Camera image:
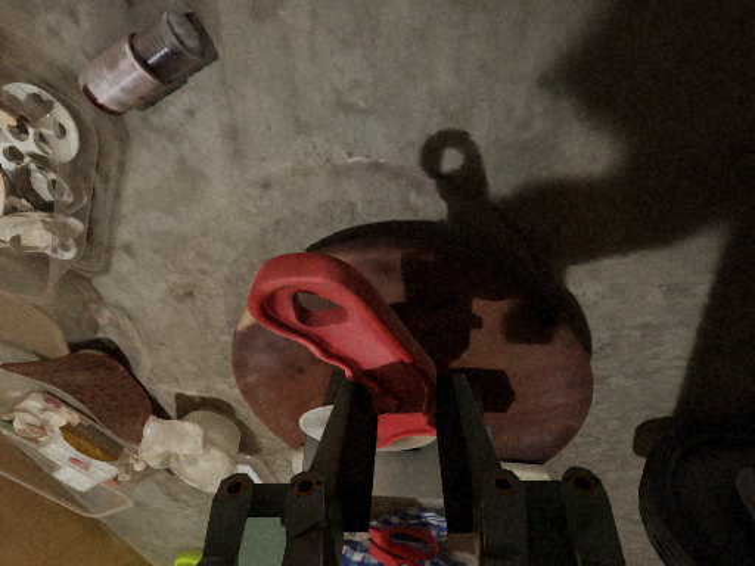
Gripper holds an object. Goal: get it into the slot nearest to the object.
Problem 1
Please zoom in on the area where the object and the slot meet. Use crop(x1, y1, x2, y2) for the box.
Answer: crop(120, 156, 530, 566)
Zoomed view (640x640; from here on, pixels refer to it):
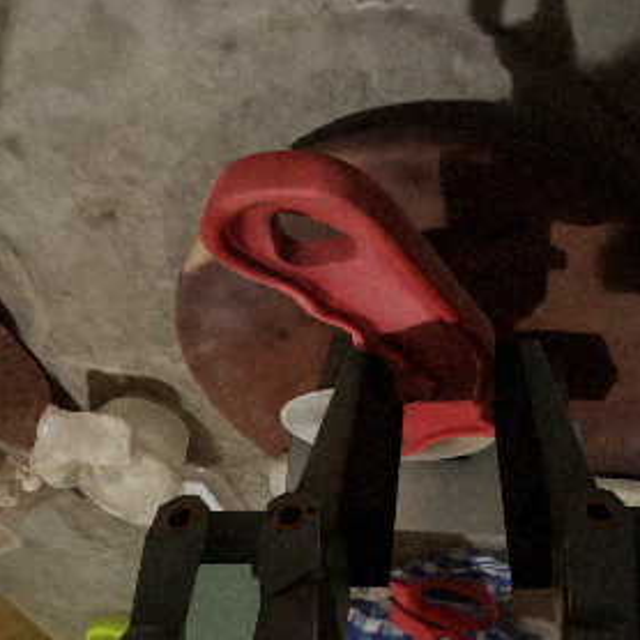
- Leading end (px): (397, 459)
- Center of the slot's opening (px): (395, 454)
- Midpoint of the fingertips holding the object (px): (445, 383)
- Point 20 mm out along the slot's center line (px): (389, 454)
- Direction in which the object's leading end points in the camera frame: [0.08, 0.61, 0.79]
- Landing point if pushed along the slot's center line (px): (398, 459)
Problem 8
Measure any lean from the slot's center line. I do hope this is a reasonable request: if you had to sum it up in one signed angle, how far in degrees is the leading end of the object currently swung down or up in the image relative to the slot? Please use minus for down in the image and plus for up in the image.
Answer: -15°
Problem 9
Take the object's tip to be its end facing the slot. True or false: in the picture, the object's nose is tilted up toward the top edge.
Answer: False
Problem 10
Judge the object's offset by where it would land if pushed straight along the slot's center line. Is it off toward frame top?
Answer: No
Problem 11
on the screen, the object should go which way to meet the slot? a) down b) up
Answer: b
